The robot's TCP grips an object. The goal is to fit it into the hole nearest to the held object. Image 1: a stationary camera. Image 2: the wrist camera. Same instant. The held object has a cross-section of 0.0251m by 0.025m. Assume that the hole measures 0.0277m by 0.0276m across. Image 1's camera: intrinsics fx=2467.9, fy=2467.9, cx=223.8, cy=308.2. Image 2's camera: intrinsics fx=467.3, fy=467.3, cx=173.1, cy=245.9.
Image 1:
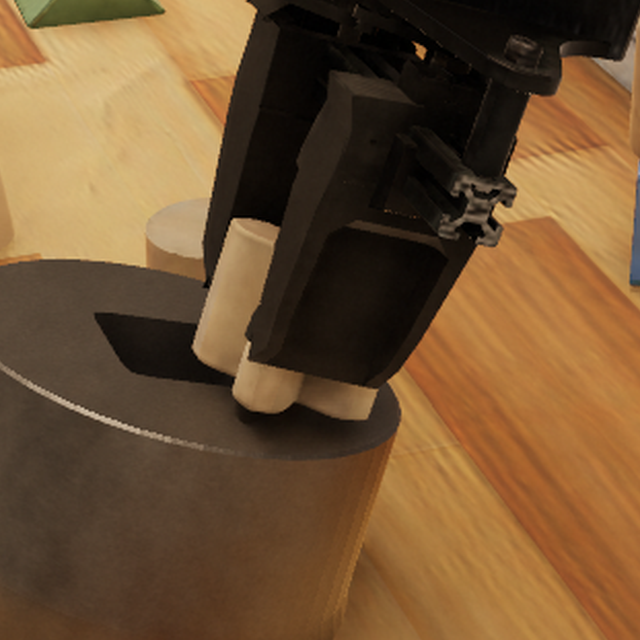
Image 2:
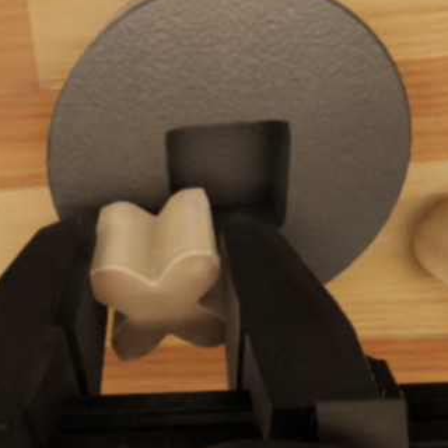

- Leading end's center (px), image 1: (276, 386)
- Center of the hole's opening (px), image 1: (180, 350)
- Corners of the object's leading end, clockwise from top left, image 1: (185, 348), (306, 360), (369, 424), (244, 413)
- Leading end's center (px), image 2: (162, 238)
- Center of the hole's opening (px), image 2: (228, 182)
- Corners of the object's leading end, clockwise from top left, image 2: (97, 203), (205, 183), (221, 270), (125, 287)
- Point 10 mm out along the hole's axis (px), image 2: (233, 202)
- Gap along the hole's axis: 2.1 mm
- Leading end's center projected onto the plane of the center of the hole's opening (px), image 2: (162, 234)
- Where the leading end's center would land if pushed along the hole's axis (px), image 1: (273, 397)
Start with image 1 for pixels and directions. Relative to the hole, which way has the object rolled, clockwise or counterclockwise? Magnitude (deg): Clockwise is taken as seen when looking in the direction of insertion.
Counterclockwise, 8 deg
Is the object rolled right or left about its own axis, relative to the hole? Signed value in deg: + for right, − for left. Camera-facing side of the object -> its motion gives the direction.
8
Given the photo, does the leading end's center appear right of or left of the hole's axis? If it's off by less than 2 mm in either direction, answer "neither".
Right
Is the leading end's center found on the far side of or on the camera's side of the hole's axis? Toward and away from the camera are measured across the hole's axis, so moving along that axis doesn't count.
Camera's side
